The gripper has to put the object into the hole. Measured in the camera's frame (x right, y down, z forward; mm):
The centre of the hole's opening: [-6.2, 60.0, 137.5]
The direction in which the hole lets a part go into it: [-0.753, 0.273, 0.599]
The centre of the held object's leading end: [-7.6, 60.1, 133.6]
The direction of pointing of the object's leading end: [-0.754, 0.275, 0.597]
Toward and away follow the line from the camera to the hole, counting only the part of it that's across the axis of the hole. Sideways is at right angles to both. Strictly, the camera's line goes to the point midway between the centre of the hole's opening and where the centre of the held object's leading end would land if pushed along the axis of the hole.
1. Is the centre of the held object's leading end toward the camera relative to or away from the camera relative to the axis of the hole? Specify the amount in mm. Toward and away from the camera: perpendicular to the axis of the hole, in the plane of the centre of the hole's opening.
3.6 mm toward
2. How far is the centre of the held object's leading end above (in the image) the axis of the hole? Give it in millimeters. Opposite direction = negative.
-1.7
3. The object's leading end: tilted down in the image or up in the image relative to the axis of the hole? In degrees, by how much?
0 degrees
